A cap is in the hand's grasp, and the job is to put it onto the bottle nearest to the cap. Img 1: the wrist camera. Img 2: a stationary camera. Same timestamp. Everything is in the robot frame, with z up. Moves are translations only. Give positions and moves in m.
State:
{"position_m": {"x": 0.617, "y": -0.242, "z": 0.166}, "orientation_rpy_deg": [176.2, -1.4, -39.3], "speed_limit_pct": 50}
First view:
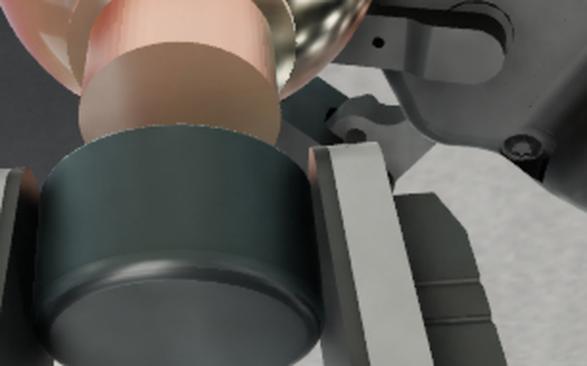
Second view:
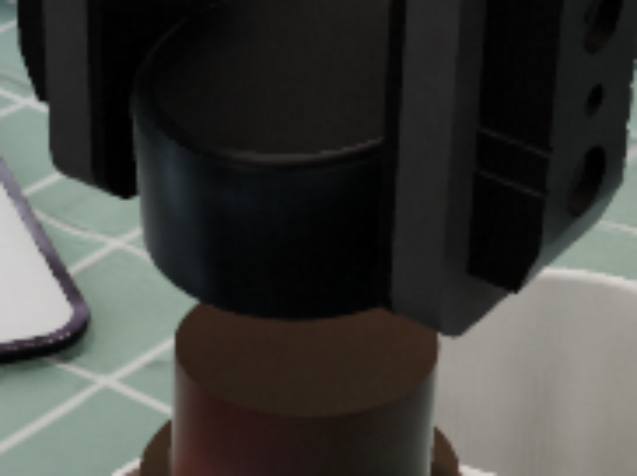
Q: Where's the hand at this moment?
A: {"x": 0.617, "y": -0.242, "z": 0.166}
